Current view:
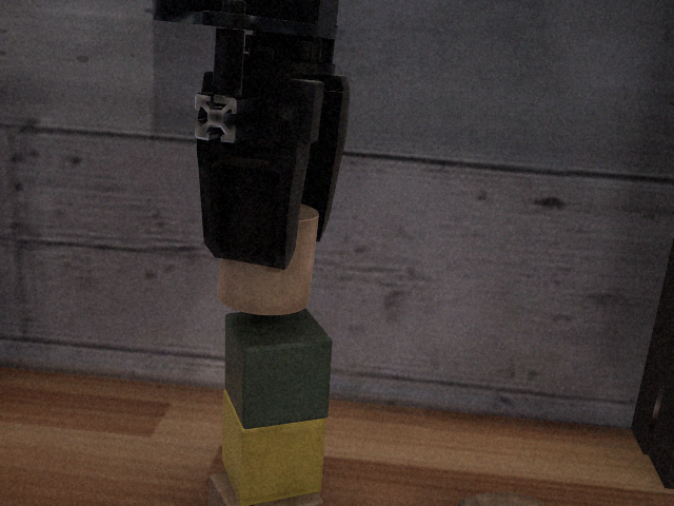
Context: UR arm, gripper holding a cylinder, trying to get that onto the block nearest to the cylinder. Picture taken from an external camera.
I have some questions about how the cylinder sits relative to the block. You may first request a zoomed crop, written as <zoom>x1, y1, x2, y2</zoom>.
<zoom>130, 150, 410, 430</zoom>
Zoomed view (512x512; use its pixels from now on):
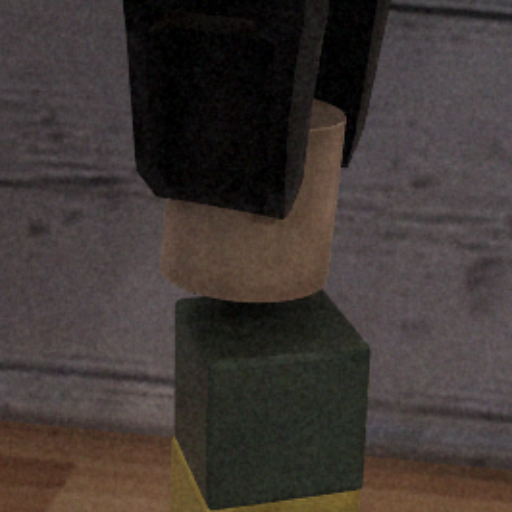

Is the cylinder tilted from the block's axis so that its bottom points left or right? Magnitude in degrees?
3° left

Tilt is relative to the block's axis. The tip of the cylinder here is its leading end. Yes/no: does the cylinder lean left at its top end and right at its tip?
no

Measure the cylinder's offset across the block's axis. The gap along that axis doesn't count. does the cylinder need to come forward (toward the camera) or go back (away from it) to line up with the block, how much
back, 2.7 mm

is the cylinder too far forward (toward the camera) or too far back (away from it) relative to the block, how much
too far forward, 2.7 mm

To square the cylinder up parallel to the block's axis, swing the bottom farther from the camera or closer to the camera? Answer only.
farther
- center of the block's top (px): (270,320)
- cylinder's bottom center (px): (244,271)
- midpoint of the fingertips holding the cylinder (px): (263,179)
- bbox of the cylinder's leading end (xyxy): [160, 244, 327, 302]
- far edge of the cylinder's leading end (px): (246,244)
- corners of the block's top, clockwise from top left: (173,296), (324,283), (373,345), (209,362)
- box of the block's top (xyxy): [173, 283, 373, 362]
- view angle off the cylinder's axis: 70°
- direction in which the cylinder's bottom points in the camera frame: [-0.11, 0.96, 0.27]
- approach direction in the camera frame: [-0.07, 0.94, 0.33]

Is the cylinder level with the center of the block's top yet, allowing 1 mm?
no
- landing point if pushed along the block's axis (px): (242,325)
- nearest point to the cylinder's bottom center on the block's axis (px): (272,266)
